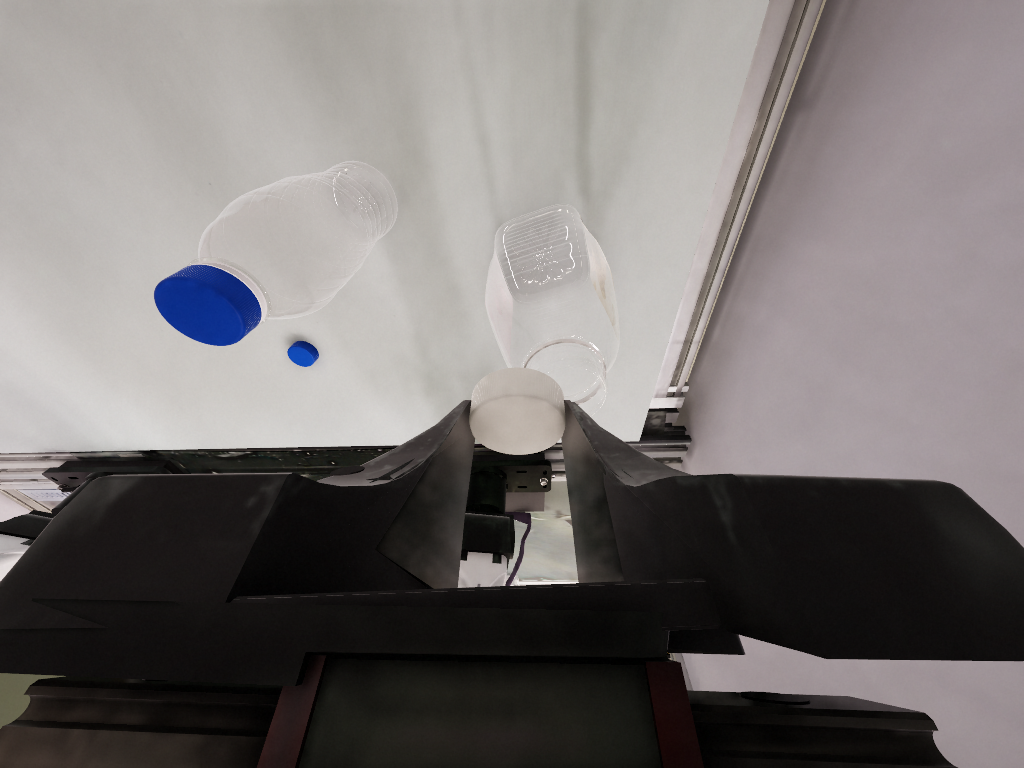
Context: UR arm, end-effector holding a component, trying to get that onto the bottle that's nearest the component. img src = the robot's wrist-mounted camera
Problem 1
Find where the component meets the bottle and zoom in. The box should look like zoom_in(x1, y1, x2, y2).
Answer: zoom_in(410, 290, 680, 560)
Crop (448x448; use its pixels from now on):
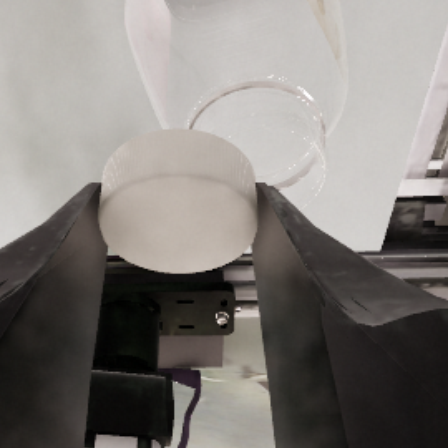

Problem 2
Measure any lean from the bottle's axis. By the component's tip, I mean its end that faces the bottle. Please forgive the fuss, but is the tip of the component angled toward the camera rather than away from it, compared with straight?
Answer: Yes

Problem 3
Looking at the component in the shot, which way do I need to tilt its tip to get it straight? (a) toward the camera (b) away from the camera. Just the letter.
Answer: b

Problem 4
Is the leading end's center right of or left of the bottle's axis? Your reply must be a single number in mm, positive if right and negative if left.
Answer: -23.2

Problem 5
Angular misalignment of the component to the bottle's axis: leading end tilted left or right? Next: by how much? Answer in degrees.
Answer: 1° right

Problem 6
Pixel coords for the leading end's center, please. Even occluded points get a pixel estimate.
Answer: (178, 185)

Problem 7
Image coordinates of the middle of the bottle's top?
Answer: (260, 177)

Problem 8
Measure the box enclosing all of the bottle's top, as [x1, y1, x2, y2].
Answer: [195, 125, 327, 223]

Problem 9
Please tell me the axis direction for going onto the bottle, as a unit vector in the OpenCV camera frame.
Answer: [0.02, -0.63, 0.78]

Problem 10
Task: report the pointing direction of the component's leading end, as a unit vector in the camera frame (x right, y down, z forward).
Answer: [0.03, -0.70, 0.71]

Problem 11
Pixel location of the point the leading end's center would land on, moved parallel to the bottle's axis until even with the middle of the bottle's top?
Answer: (179, 178)
